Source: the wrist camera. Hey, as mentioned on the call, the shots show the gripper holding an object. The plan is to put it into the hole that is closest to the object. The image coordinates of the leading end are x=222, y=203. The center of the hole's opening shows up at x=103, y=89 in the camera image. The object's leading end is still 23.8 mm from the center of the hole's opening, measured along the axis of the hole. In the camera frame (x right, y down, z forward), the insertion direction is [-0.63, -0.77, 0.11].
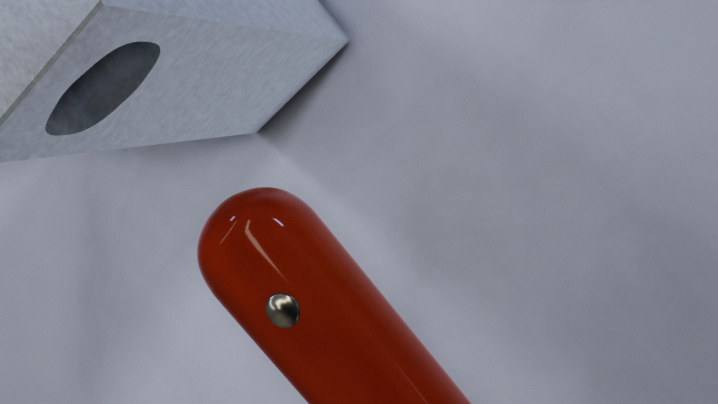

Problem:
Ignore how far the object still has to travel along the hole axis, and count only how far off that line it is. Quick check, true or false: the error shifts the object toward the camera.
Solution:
True

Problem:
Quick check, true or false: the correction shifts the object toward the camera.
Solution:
False

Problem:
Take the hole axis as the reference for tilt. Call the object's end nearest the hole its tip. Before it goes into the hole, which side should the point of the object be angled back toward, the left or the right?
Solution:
It should be angled back toward the right.

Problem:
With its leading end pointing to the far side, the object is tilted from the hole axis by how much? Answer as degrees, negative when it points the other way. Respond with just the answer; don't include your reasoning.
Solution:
-5

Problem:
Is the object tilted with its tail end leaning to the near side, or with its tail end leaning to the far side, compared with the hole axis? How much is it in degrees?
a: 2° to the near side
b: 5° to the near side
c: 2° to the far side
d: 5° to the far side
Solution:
d

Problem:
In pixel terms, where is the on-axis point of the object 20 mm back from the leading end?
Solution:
x=316, y=313

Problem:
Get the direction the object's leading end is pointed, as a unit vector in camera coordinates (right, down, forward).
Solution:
[-0.65, -0.76, 0.03]

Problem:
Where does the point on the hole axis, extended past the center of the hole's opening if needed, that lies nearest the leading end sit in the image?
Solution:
x=205, y=218

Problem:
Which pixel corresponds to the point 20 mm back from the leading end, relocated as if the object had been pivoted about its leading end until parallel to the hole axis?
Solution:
x=311, y=317

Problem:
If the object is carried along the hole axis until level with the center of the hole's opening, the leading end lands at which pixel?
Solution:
x=119, y=73
